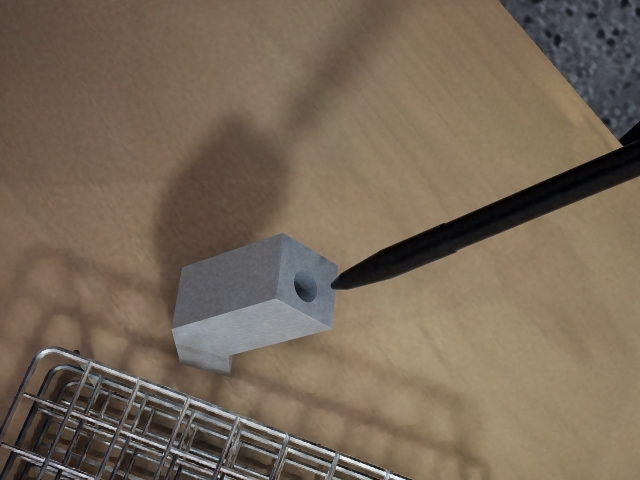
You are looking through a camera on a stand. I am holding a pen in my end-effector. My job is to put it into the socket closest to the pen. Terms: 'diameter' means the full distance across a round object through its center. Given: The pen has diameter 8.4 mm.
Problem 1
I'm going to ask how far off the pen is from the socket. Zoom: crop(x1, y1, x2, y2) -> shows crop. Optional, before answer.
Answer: crop(260, 210, 420, 370)
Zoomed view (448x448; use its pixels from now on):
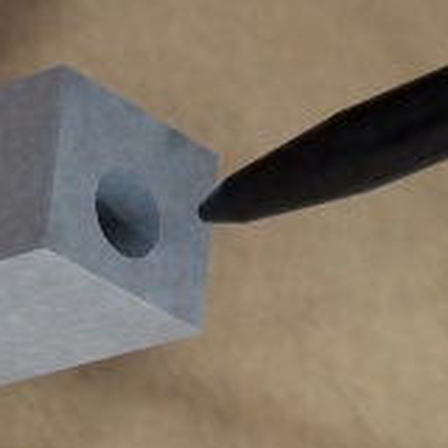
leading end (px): [202, 214]
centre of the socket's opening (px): [128, 212]
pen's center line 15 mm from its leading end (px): [316, 167]
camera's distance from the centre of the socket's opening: 30.8 cm
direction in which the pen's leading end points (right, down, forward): [-0.72, 0.33, 0.61]
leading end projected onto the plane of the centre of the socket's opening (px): [130, 235]
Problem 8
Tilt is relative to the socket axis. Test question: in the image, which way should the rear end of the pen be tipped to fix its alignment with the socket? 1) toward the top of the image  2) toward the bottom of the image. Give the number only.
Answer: 2
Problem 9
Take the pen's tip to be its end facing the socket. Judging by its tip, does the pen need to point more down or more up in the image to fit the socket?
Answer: up
